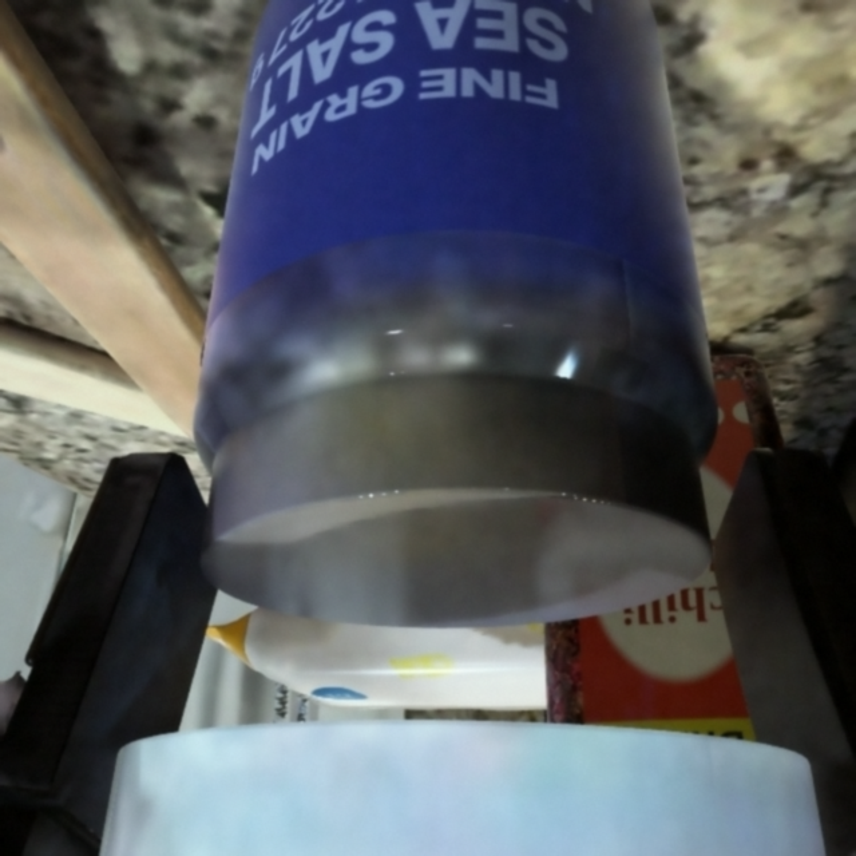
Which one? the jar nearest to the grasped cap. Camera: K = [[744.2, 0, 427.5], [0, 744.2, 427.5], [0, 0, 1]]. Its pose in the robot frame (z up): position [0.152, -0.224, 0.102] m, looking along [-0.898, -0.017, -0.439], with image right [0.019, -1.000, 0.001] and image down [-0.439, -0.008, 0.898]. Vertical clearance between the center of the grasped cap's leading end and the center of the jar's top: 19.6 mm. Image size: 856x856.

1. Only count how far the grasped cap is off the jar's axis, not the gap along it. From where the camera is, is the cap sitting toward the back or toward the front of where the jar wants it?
front

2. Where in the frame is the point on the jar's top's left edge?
[207, 585]

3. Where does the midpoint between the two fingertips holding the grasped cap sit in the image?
[459, 468]

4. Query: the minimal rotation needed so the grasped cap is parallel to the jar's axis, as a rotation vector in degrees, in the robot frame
[1, -3, 0]

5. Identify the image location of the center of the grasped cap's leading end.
[457, 764]

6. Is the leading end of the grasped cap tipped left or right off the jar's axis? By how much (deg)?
Right, 1 degree

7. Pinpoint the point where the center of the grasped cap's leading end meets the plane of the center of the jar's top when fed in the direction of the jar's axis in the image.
[454, 576]

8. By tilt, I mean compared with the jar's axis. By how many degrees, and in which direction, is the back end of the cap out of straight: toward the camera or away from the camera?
3°, toward the camera

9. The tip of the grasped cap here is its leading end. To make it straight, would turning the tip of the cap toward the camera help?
Yes

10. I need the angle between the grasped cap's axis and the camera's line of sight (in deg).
85 degrees

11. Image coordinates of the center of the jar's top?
[454, 583]

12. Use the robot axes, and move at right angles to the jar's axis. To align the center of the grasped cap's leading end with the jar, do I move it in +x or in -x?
-x

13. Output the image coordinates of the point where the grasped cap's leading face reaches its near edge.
[457, 717]

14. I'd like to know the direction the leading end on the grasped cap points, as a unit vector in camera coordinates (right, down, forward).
[0.02, -0.87, 0.49]

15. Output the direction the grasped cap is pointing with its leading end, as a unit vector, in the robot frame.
[-0.05, -0.02, -1.00]

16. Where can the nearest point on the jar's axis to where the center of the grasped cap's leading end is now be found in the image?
[456, 765]

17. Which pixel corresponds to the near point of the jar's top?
[452, 493]

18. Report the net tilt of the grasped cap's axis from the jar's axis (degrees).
3 degrees
